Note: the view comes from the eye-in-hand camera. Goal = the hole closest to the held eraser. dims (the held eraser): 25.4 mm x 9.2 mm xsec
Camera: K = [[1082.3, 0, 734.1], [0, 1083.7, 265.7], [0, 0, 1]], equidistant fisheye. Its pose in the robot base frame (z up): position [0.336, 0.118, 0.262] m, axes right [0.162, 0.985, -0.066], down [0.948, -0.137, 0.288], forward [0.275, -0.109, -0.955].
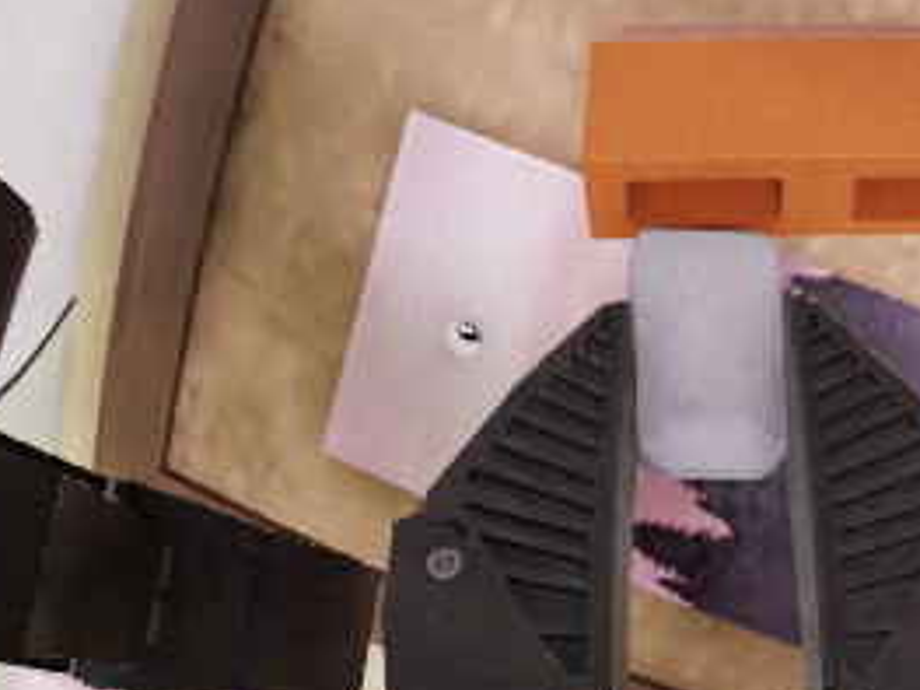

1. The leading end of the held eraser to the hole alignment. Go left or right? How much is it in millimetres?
right, 0.4 mm
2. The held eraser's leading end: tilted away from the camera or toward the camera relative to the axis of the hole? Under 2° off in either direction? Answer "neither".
toward
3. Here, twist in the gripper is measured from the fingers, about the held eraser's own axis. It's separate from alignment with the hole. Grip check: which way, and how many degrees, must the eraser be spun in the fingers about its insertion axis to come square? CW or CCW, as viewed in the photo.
CCW 8°
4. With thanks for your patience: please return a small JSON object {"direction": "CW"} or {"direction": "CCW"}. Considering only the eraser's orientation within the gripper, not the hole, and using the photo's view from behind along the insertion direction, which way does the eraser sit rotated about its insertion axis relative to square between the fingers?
{"direction": "CW"}
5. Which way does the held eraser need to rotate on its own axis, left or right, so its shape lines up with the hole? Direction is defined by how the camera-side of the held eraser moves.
left
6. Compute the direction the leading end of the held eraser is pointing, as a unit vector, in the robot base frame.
[-0.66, 0.00, -0.75]
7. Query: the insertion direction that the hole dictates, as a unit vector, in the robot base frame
[-0.55, 0.00, -0.84]
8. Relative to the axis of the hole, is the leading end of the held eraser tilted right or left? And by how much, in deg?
left, 1°
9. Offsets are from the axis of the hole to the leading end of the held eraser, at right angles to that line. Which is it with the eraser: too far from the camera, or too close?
Too far from the camera, 6.1 mm.
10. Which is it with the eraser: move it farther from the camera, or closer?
Move it closer to the camera, 6.1 mm.
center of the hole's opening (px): [703, 201]
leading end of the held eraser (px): [702, 242]
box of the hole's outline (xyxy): [623, 178, 783, 225]
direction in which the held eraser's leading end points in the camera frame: [-0.05, -0.84, 0.54]
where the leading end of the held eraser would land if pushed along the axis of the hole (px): [701, 225]
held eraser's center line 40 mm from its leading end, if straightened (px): [706, 438]
